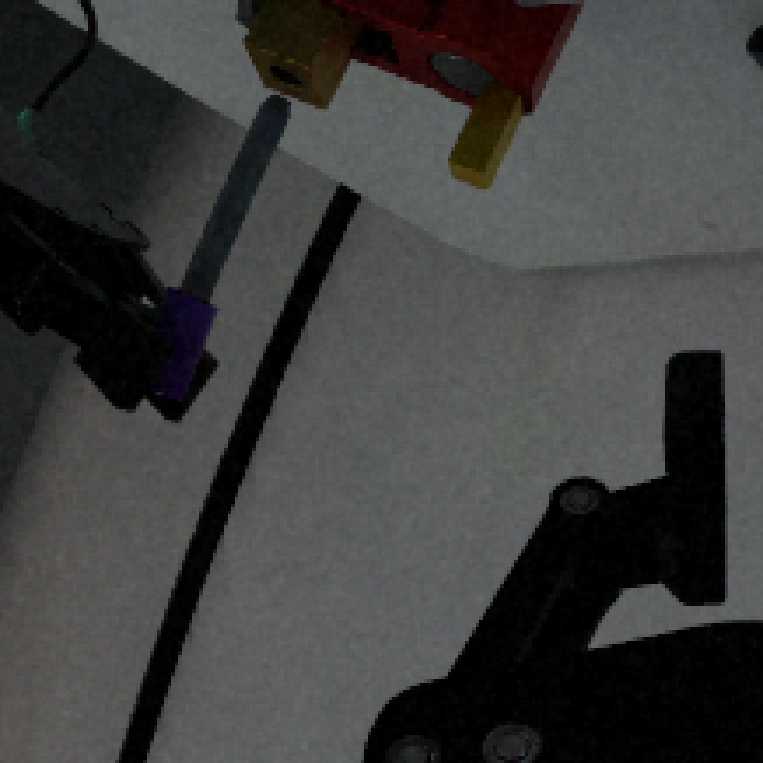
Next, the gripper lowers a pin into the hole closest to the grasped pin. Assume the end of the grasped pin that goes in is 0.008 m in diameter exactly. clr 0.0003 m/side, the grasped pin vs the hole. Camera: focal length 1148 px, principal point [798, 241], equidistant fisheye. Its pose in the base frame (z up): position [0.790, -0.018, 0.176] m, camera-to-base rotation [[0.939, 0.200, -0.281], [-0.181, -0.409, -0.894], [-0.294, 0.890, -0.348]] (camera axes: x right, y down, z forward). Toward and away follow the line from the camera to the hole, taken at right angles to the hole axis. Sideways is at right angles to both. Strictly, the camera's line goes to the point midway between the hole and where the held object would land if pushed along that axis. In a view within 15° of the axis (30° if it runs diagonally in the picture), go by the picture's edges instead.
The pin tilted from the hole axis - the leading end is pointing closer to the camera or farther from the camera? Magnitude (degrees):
Closer, 9 degrees

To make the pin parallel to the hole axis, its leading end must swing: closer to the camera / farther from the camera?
Farther

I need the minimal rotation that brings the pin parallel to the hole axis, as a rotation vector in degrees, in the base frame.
[-7, 5, 0]

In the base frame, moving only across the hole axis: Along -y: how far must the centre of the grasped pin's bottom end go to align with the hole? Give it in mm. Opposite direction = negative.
-7.6

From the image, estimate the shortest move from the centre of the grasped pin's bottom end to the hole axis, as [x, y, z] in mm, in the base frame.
[5.5, 7.6, 0.0]

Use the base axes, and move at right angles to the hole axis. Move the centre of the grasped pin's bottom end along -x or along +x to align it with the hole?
+x

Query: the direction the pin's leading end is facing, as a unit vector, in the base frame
[0.08, 0.13, -0.99]

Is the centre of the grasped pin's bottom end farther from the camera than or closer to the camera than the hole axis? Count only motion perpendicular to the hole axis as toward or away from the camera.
Farther
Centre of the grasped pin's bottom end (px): [281, 97]
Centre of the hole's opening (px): [284, 77]
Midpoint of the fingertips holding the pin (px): [166, 385]
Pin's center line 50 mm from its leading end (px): [197, 288]
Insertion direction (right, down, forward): [0.29, -0.89, 0.35]
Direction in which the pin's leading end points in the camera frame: [0.35, -0.91, 0.21]
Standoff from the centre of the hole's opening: 1.9 mm
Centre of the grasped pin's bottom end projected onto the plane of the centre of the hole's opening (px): [284, 90]
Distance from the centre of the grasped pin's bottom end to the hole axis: 9.4 mm
